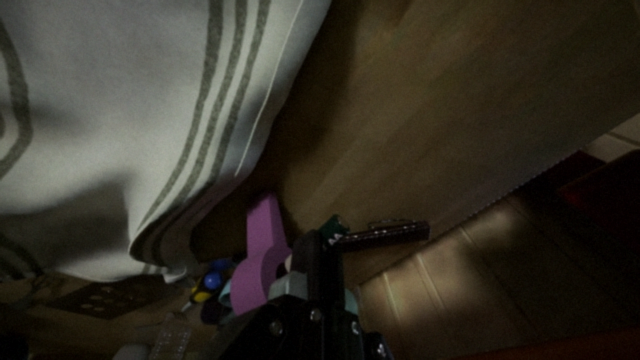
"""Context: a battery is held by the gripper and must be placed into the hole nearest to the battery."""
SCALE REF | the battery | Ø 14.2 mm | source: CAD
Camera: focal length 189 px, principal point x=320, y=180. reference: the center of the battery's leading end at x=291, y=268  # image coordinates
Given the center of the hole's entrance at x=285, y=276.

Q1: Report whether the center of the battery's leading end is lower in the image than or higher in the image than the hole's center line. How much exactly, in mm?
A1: higher, 3.7 mm
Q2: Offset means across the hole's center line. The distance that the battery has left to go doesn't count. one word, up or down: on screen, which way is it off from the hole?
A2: up
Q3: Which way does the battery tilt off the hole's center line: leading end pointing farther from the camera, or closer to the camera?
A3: farther
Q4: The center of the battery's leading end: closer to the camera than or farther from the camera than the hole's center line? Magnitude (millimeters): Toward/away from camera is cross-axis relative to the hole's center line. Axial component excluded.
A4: closer, 3.0 mm
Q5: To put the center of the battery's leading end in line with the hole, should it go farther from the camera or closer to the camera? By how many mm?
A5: farther, 3.0 mm
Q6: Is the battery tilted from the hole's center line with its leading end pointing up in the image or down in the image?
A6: down
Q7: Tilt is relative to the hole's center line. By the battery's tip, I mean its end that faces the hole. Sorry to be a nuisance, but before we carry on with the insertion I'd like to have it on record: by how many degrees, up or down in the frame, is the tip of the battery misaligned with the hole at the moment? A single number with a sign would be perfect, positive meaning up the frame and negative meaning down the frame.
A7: -14.8°
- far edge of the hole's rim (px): x=294, y=273
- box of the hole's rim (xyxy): [275, 262, 294, 292]
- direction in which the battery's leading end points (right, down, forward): [-0.66, 0.69, 0.29]
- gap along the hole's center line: 9.2 mm
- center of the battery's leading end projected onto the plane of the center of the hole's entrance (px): x=281, y=272
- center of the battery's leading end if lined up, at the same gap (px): x=295, y=272
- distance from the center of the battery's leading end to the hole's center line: 4.7 mm
